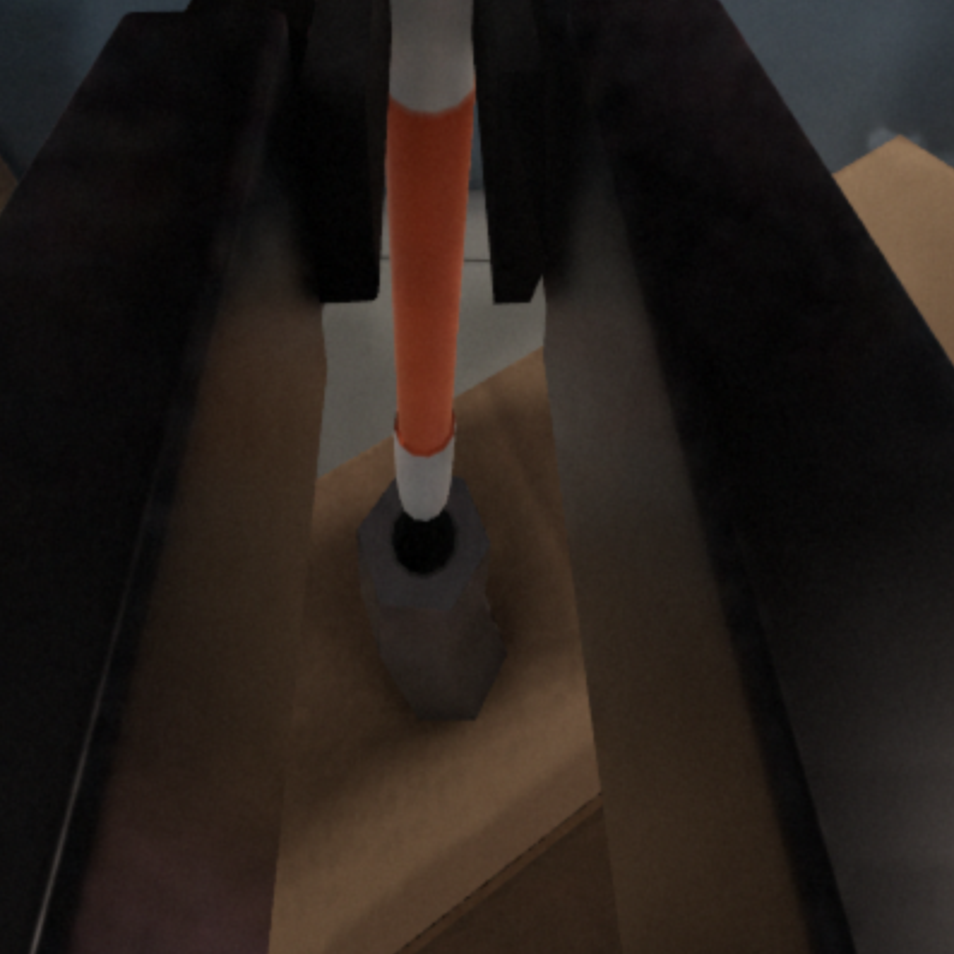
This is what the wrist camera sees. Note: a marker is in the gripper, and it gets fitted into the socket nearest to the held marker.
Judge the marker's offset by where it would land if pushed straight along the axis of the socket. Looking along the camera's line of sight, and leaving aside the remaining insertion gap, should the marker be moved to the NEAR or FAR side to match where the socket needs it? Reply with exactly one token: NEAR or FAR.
FAR
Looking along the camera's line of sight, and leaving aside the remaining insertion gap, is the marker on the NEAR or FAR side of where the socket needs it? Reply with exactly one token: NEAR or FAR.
NEAR
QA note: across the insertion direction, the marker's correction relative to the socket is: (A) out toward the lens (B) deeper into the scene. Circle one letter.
B
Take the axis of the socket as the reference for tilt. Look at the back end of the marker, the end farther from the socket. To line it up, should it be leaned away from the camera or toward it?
Away
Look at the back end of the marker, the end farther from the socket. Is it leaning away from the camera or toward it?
Toward it
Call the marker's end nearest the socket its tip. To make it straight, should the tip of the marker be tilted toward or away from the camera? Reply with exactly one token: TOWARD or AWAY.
TOWARD
